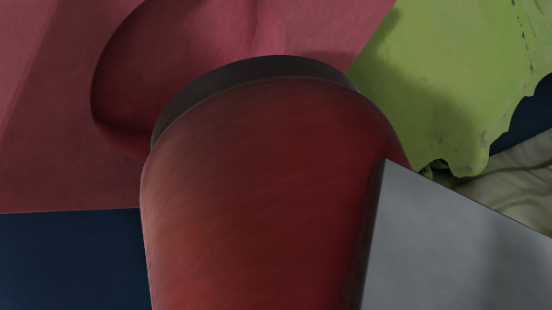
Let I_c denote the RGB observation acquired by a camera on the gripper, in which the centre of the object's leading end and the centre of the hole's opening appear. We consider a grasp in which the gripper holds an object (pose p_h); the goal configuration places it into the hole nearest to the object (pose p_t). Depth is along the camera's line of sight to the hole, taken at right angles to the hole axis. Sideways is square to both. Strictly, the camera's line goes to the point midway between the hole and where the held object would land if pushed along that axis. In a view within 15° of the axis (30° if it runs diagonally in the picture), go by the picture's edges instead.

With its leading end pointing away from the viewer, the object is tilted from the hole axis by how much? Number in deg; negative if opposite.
13
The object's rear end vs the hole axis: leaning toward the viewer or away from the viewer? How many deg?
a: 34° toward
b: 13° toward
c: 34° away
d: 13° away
b
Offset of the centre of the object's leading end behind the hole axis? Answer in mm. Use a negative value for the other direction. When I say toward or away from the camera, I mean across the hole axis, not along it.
1.1
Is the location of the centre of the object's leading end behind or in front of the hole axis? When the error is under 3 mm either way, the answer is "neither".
neither
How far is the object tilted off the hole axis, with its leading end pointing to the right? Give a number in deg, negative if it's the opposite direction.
20
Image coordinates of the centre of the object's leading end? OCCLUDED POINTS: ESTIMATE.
(261, 142)
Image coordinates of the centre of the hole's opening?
(198, 76)
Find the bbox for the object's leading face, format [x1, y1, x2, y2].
[150, 54, 364, 206]
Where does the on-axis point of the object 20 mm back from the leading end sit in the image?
(279, 210)
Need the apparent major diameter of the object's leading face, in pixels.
219
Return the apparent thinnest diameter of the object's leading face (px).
146
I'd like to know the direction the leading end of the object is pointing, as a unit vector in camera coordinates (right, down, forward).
[-0.21, -0.74, 0.63]
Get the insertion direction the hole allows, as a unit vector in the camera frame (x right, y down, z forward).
[-0.59, -0.64, 0.49]
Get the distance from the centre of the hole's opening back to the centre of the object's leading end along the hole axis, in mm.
27.3
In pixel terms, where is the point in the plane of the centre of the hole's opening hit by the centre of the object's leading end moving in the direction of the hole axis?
(201, 77)
